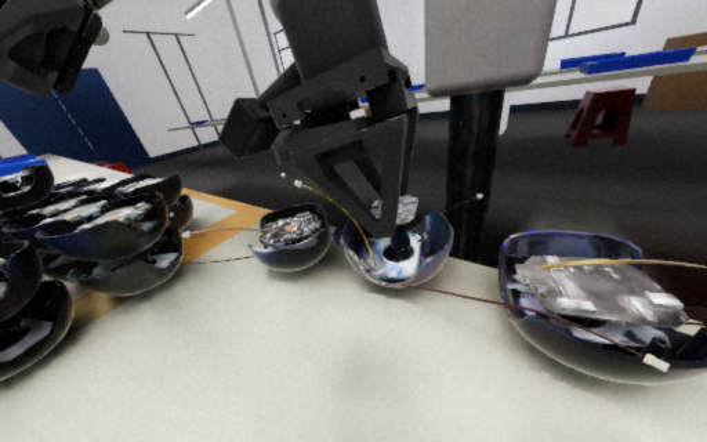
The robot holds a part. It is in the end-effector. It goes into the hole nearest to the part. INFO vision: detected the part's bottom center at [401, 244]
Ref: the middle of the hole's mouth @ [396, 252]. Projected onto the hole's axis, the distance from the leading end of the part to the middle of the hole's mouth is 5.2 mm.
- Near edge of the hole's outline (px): [397, 261]
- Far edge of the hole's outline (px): [396, 243]
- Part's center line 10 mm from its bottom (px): [398, 234]
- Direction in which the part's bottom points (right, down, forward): [0.29, 0.87, 0.39]
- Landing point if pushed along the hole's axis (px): [401, 249]
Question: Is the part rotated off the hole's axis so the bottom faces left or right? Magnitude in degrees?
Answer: 9° right
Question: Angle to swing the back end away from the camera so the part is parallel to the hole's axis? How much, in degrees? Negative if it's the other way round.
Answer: -5
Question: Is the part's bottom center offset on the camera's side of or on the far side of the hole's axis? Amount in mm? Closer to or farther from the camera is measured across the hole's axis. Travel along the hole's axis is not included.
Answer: 3.5 mm to the far side
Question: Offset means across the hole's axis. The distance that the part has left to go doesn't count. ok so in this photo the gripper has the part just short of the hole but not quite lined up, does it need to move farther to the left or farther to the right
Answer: farther to the left
